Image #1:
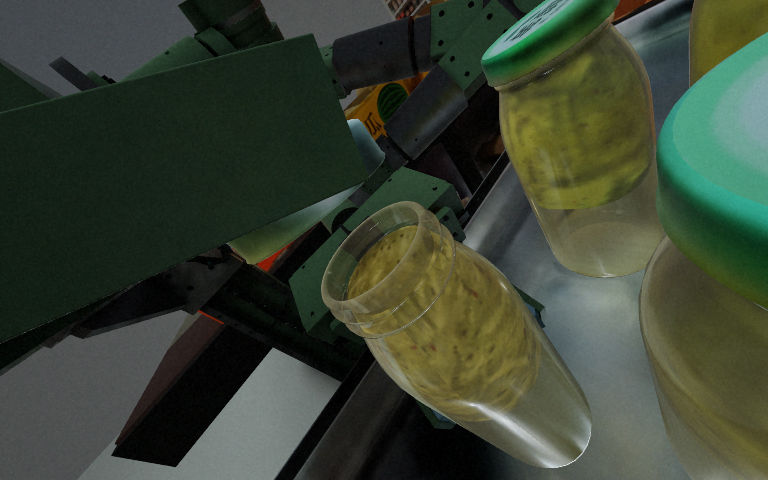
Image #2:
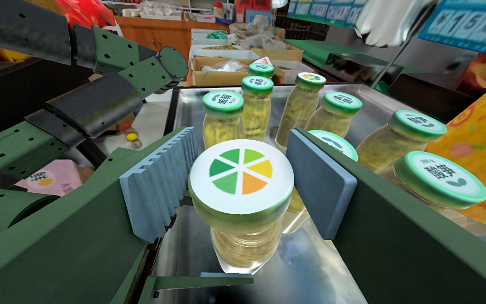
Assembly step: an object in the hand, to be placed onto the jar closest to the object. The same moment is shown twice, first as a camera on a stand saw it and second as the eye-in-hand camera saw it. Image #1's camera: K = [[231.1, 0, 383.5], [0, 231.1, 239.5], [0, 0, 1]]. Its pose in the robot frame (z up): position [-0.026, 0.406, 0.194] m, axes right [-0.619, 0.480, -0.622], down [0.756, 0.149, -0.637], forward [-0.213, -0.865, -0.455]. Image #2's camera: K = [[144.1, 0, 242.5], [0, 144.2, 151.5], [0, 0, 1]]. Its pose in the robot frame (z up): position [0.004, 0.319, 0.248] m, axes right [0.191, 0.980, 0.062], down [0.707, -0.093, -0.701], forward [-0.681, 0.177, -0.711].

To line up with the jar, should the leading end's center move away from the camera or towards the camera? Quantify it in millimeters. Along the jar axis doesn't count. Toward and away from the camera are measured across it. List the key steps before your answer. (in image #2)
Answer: Image #2: leading end at [241, 183], jar at [250, 198]
Image #1: leading end at [318, 205], jar at [367, 247]
Let g be the gap along the axis, d the offset away from image #2's camera, and s the offset to the right in image #2
s ≈ -6.8 mm
In image #2 it looks 6.4 mm out along the axis: 0.46 g + 0.89 d + 0.07 s = 6.4
In image #1 it looks 20.5 mm out along the axis: 0.9 g - 0.08 d - 0.42 s = 20.5
Solving: g = 19.4 mm, d = -2.3 mm
So: 2.3 mm away
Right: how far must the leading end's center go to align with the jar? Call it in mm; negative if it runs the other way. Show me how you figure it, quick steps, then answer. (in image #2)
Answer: Leading end at [241, 183], jar at [250, 198]
Gap along the axis ≈ 19.3 mm
Pushed straight on, it lands at [239, 200]
Its miss has a component of 10.5 px left
Scale that way ≈ 1.55 px/mm
Offset = 10.5 / 1.55 = 6.8 mm
So: 6.8
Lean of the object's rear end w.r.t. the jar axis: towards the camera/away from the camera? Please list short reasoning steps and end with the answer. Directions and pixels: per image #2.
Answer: If it were straight, the object would be seen about 32° from end-on
It's seen about 38° from end-on
Its rear end leans 38 - 32 = 6° away from the camera, so its leading end points towards the camera
So: away
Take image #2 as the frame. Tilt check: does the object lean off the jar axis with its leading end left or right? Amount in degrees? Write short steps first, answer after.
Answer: Leading end at [241, 183]
10 mm back along its center line: [241, 171]
If it were straight, that would be at [242, 172]
The difference has a component of 1.9 px left
At about 1.99 px/mm, that's 1.9 / 1.99 = 1.0 mm
Its rear end leans asin(1.0 / 10) = 6° that way, so its leading end points right
So: 6° right
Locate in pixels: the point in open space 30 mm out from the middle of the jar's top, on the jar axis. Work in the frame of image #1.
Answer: [294, 178]
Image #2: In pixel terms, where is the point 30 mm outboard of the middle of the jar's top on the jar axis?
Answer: [256, 170]
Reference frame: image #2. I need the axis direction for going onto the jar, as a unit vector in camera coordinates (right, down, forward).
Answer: [-0.06, 0.70, 0.71]
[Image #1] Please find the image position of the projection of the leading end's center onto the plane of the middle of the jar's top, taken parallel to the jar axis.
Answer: [359, 243]
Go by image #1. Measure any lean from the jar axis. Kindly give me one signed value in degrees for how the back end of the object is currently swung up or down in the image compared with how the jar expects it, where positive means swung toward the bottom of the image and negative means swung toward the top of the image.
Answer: -6°
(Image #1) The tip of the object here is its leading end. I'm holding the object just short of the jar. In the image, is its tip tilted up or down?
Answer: Down
